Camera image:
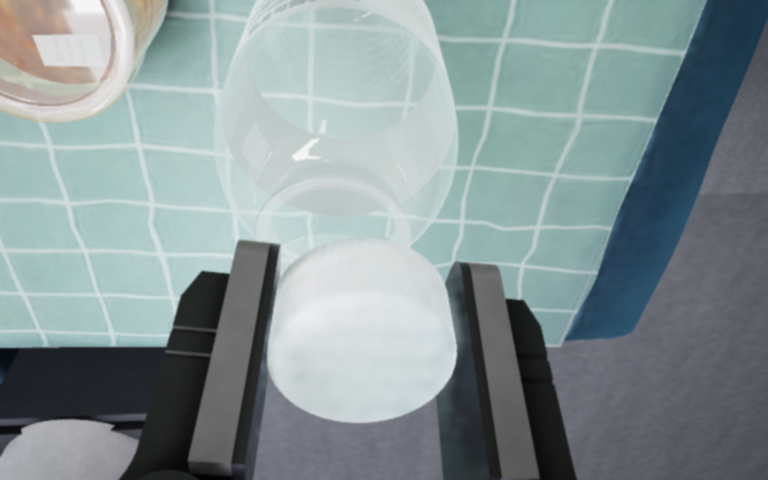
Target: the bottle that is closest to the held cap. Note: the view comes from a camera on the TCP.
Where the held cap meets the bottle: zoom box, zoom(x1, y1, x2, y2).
zoom(180, 110, 510, 440)
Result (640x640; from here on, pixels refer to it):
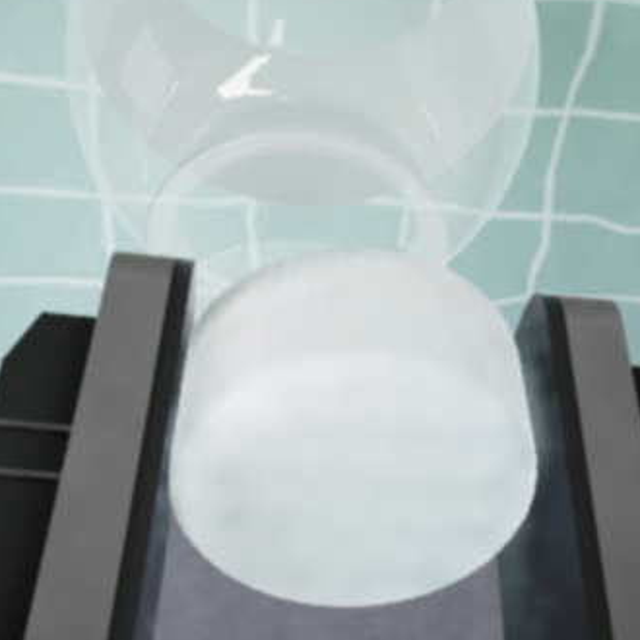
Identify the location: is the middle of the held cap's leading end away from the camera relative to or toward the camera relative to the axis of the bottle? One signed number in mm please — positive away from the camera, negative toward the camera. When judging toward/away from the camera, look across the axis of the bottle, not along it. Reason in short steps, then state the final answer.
Leading end at [350, 381], bottle at [293, 347]
Gap along the axis ≈ 5.1 mm
Pushed straight on, it lands at [350, 341]
Its miss has a component of 6.9 px toward the camera
Scale that way ≈ 7.58 px/mm
Offset = 6.9 / 7.58 = 0.9 mm
Answer: -0.9
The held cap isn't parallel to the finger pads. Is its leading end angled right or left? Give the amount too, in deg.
left, 1°
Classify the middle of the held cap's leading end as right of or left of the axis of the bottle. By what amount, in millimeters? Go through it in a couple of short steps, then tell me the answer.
Leading end at [350, 381], bottle at [293, 347]
Gap along the axis ≈ 5.1 mm
Pushed straight on, it lands at [350, 341]
Its miss has a component of 57.1 px right
Scale that way ≈ 10.7 px/mm
Offset = 57.1 / 10.7 = 5.3 mm
Answer: right, 5.3 mm
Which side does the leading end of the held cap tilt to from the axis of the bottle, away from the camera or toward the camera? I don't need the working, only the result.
away
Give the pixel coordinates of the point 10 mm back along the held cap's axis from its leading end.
[353, 463]
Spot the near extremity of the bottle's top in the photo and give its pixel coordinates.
[292, 240]
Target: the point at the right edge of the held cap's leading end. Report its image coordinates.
[518, 381]
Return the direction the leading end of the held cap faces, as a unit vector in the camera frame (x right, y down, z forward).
[-0.05, -0.59, 0.81]
